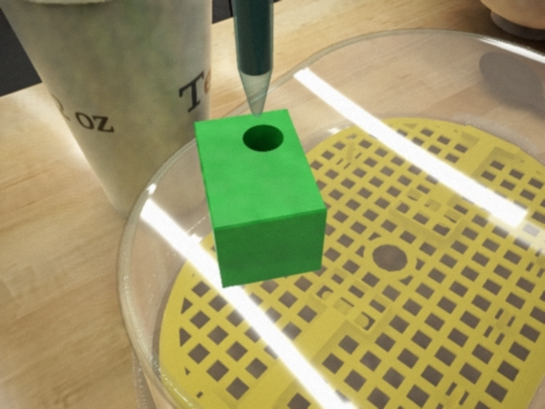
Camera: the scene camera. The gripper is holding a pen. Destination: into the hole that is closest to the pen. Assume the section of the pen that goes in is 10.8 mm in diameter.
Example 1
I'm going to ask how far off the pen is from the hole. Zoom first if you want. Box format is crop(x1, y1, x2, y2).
crop(210, 10, 390, 190)
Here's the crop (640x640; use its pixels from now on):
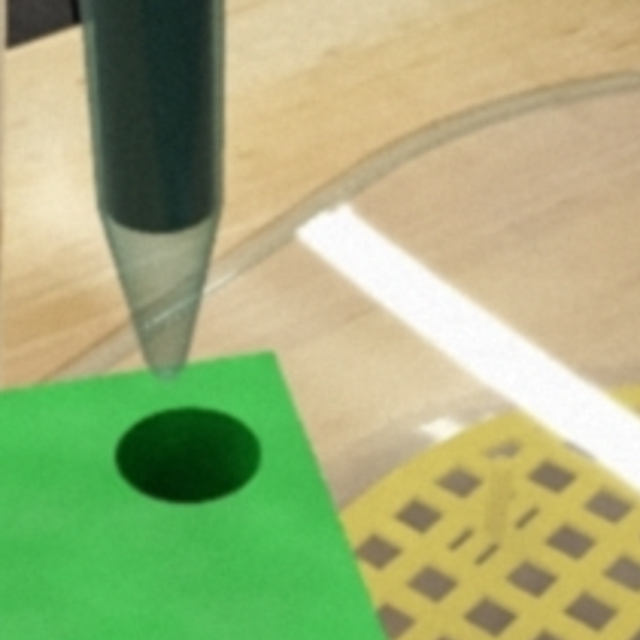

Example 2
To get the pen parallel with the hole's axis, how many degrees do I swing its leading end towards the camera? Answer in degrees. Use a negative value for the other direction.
0

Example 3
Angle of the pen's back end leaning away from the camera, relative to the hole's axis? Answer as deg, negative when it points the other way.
0

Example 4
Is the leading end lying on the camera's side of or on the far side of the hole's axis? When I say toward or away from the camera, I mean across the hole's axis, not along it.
Far side

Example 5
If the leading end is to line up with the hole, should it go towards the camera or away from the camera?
Towards

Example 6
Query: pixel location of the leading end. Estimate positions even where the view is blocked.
(166, 374)

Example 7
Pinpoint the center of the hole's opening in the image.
(188, 454)

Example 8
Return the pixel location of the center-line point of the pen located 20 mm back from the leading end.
(159, 181)

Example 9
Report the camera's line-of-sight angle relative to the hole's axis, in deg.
49

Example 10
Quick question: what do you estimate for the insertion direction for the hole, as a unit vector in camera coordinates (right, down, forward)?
[0.01, 0.66, 0.75]

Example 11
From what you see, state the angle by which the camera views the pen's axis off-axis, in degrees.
52

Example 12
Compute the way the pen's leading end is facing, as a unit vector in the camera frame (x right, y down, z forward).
[0.00, 0.67, 0.74]

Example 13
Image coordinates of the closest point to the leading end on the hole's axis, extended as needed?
(186, 399)
